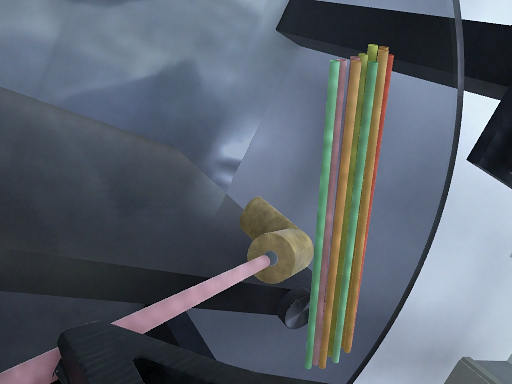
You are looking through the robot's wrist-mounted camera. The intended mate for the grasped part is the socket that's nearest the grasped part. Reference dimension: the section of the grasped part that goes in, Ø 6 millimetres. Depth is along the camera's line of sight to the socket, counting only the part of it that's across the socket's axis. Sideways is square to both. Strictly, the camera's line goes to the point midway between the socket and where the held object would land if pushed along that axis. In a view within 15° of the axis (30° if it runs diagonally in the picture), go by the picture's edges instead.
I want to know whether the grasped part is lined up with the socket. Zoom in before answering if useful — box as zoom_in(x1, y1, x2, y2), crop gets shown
zoom_in(210, 200, 310, 300)
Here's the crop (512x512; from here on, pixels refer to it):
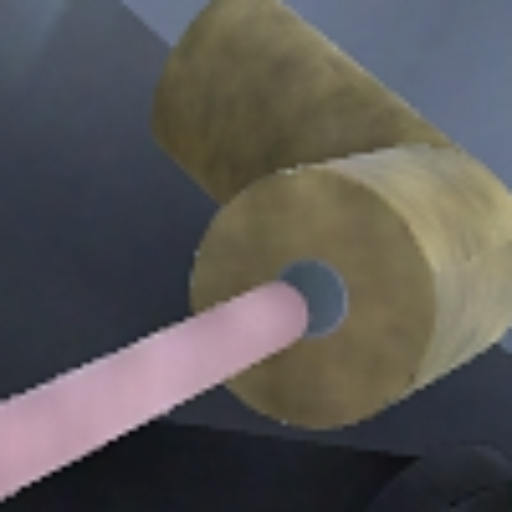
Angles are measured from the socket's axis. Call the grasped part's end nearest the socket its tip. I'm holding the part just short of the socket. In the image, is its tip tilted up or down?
Up
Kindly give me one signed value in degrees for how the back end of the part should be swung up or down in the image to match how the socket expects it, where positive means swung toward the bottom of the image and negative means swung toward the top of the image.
-2°
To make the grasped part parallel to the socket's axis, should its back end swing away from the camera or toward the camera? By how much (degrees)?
Toward, 1 degree
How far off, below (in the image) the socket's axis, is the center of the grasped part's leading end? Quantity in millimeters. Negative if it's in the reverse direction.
0
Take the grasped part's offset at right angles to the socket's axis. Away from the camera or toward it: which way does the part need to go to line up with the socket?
toward
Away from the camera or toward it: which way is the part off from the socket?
away
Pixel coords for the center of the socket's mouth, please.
(309, 298)
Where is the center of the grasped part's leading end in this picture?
(278, 314)
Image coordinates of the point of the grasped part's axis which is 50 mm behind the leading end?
(49, 426)
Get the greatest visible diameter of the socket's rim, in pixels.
72 px
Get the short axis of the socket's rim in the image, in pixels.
67 px
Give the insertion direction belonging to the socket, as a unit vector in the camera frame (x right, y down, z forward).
[0.34, 0.02, 0.94]
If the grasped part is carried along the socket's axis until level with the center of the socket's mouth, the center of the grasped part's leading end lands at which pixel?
(280, 313)
